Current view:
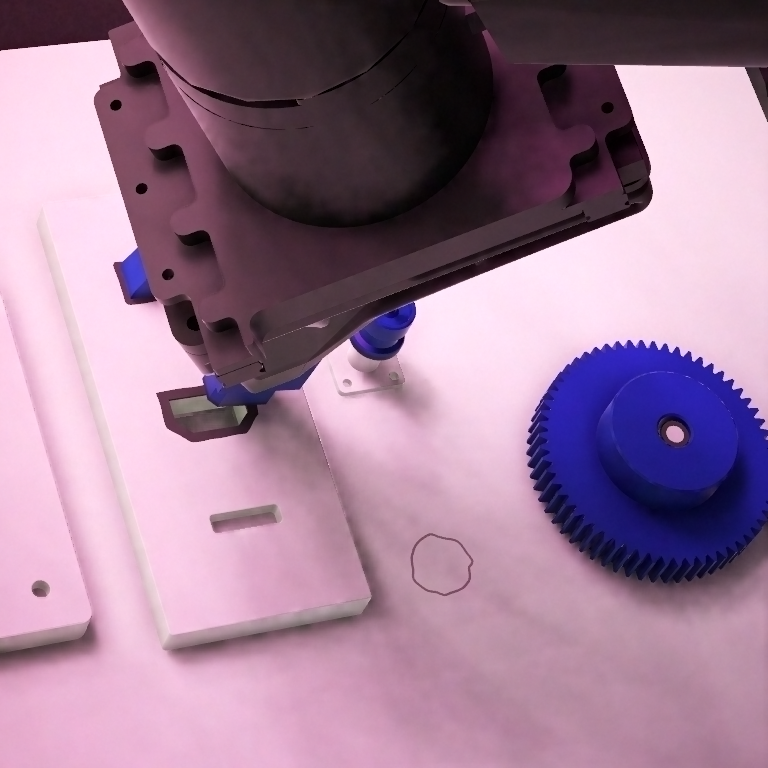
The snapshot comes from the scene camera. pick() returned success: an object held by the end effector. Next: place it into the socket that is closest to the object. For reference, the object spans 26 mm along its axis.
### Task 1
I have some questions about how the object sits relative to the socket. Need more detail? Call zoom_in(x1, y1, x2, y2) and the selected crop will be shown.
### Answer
zoom_in(120, 270, 370, 520)
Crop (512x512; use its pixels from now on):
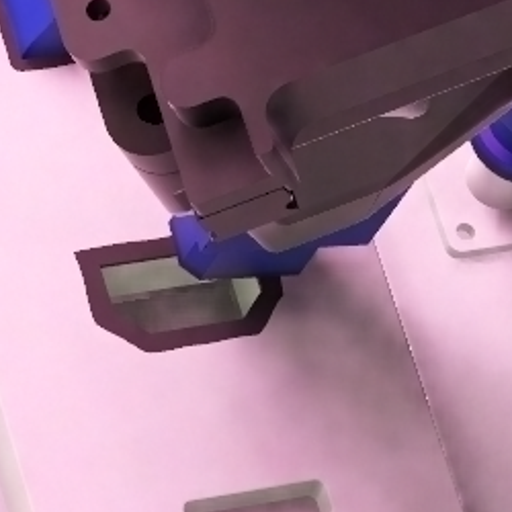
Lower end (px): (241,248)
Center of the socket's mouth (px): (185,290)
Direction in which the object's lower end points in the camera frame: [-0.38, 0.48, 0.79]
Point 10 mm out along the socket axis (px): (204,248)
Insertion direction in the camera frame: [-0.27, 0.48, 0.83]
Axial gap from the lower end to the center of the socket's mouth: 2.1 mm
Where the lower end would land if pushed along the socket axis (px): (237,257)
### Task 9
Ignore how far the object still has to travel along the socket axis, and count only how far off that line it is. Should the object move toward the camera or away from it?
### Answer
toward
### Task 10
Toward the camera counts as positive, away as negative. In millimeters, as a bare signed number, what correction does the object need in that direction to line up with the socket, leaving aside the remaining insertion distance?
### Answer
7.0
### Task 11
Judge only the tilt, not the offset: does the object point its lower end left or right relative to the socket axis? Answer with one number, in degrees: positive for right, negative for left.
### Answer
-6
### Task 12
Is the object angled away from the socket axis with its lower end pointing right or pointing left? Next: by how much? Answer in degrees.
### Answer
6° left
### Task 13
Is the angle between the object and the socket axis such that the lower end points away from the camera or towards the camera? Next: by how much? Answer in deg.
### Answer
3° towards
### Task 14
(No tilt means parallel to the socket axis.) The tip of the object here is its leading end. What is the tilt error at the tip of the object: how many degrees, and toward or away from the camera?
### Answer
3° toward the camera
